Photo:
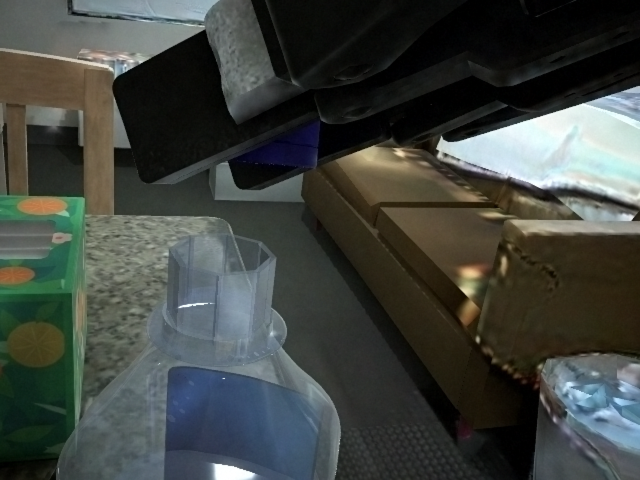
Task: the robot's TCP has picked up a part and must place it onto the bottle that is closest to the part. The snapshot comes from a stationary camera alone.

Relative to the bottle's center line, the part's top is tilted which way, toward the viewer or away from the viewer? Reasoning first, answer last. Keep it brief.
If it were straight, the part would be seen about 73° from end-on
It's seen about 90° from end-on
Its top leans 90 - 73 = 17° away from the viewer, so its leading end points toward the viewer
=> away
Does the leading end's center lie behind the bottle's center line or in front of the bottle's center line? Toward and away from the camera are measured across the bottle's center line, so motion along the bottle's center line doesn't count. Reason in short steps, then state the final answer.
Leading end at [245, 162], bottle at [223, 252]
Gap along the axis ≈ 22.7 mm
Pushed straight on, it lands at [237, 261]
Its miss has a component of 7.6 px toward the viewer
Scale that way ≈ 1.89 px/mm
Offset = 7.6 / 1.89 = 4.0 mm
=> in front
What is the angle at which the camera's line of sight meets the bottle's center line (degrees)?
66°
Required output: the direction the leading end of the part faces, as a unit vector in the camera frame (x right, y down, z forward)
[-0.09, 0.99, 0.10]
